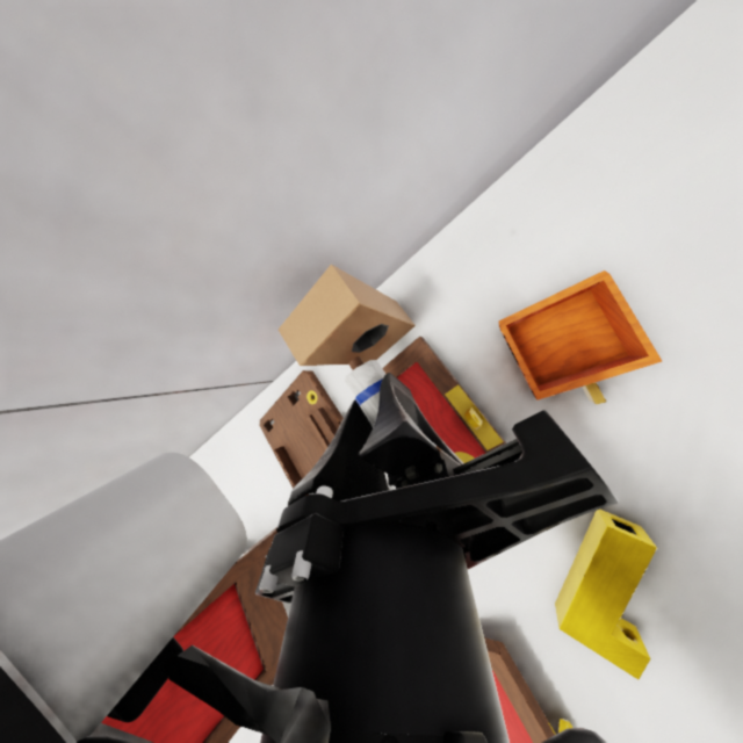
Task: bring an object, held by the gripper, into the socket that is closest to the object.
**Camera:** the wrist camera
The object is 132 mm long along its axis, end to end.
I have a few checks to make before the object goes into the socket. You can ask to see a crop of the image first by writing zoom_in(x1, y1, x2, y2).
zoom_in(290, 300, 420, 430)
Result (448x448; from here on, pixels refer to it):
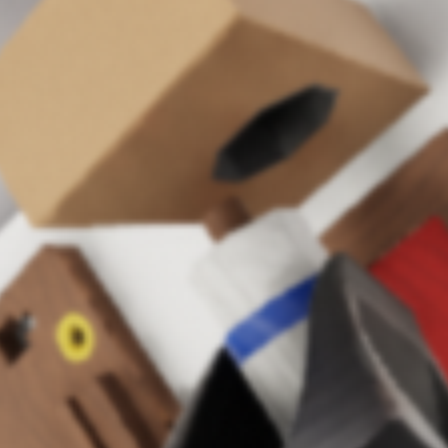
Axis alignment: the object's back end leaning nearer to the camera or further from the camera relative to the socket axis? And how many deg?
further, 4°
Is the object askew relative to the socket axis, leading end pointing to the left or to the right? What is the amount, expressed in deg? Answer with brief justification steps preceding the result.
Leading end at [219, 210]
20 mm back along its center line: [274, 295]
If it were straight, that would be at [275, 293]
The difference has a component of 2.9 px to the left
At about 5.25 px/mm, that's 2.9 / 5.25 = 0.6 mm
Its back end leans asin(0.6 / 20) = 2° that way, so its leading end points to the right
=> right, 2°
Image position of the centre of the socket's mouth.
[275, 136]
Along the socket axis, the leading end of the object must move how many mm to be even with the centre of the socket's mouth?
6.3 mm
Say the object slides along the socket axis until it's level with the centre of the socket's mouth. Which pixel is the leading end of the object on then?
[202, 184]
